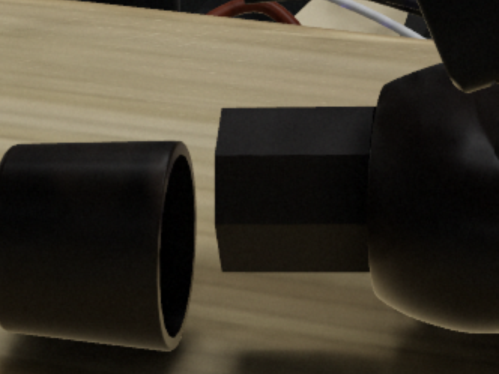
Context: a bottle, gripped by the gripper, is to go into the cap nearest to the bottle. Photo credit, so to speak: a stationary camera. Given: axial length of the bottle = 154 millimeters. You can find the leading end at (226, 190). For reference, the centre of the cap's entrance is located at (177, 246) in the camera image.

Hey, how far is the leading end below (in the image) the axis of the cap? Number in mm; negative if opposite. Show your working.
Leading end at (226, 190), cap at (177, 246)
Gap along the axis ≈ 7.0 mm
Pushed straight in, it lands at (180, 188)
Its miss has a component of 58.4 px toward the top of the picture
Scale that way ≈ 6.71 px/mm
Offset = 58.4 / 6.71 = 8.7 mm
So: -8.7
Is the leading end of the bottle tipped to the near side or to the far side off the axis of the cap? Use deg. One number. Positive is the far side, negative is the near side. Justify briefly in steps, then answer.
Leading end at (226, 190)
30 mm back along its center line: (429, 189)
If it were straight, that would be at (428, 199)
The difference has a component of 0.5 px to the far side
At about 0.76 px/mm, that's 0.5 / 0.76 = 0.7 mm
Its back end leans asin(0.7 / 30) = 1° that way, so its leading end points to the near side
So: -1
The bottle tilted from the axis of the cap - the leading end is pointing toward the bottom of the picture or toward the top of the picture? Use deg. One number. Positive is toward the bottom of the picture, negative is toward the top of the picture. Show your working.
Leading end at (226, 190)
30 mm back along its center line: (429, 189)
If it were straight, that would be at (428, 199)
The difference has a component of 10.3 px toward the top of the picture
At about 6.82 px/mm, that's 10.3 / 6.82 = 1.5 mm
Its back end leans asin(1.5 / 30) = 3° that way, so its leading end points toward the bottom of the picture
So: 3
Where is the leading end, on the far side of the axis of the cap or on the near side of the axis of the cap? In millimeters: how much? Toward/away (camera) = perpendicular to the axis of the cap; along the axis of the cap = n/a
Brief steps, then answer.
Leading end at (226, 190), cap at (177, 246)
Gap along the axis ≈ 7.0 mm
Pushed straight in, it lands at (180, 188)
Its miss has a component of 0.3 px to the far side
Scale that way ≈ 1.24 px/mm
Offset = 0.3 / 1.24 = 0.2 mm
So: far side, 0.2 mm
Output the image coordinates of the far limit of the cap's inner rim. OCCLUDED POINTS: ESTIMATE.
(194, 246)
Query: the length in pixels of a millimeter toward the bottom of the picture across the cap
6.7
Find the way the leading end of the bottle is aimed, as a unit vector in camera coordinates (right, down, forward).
[-0.98, 0.00, 0.21]
